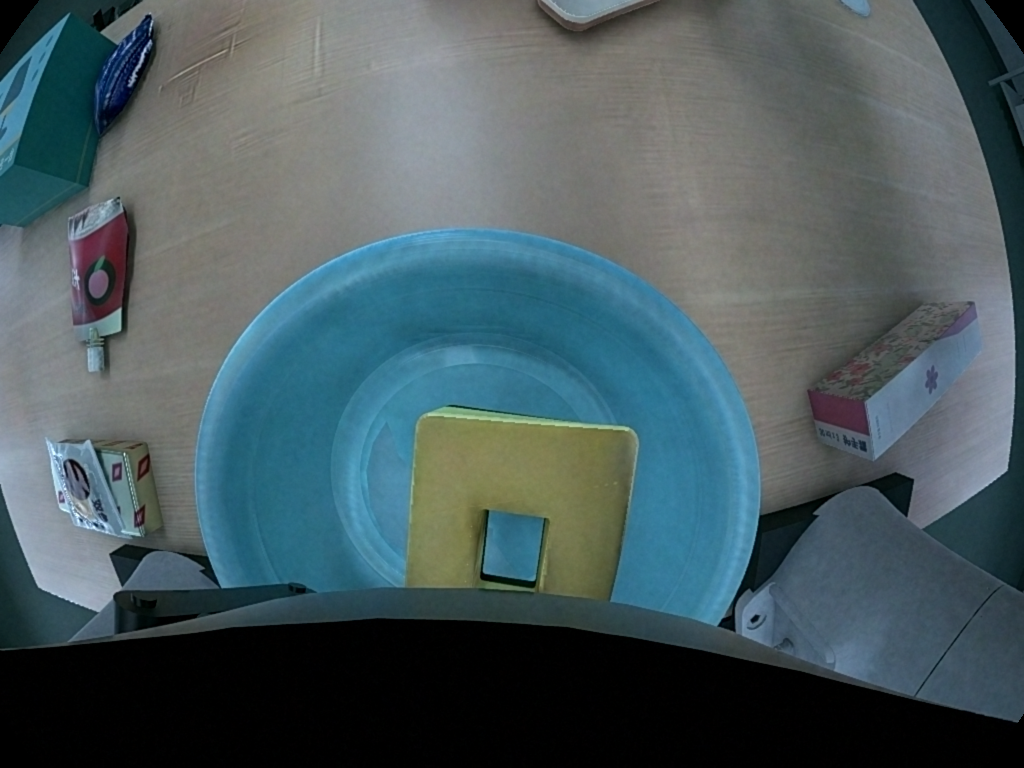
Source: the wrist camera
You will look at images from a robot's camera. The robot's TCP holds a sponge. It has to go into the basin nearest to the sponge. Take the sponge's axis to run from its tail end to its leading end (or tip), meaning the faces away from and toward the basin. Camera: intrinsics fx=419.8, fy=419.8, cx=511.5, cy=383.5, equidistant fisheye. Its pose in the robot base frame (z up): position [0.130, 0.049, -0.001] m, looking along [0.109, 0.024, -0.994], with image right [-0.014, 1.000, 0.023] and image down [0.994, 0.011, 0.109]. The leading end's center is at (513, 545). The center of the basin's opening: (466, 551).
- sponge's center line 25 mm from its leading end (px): (507, 573)
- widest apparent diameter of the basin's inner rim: 485 px
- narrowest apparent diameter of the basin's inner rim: 437 px
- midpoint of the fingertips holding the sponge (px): (499, 631)
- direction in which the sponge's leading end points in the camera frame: [0.08, 0.01, 1.00]
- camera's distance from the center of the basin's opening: 17.3 cm
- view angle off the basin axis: 29°
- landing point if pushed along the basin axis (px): (513, 533)
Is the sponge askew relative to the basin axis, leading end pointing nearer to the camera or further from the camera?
further
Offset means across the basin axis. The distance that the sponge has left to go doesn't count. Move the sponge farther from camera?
Yes
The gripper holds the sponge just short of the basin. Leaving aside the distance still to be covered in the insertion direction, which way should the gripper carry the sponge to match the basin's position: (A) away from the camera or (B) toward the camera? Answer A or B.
A
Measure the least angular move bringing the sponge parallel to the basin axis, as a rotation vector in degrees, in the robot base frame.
[-6, 7, 0]
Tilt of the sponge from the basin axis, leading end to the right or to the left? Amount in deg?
right, 6°
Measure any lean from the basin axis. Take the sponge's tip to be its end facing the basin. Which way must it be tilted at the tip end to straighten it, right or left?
left
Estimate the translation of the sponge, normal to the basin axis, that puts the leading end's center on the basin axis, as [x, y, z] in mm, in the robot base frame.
[8.5, -18.5, 0.0]
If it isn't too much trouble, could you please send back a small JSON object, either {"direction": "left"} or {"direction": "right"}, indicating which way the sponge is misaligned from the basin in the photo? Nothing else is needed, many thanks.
{"direction": "right"}
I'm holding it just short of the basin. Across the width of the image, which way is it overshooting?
To the right.
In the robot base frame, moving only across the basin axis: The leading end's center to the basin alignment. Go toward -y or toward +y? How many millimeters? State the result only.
-y, 19 mm
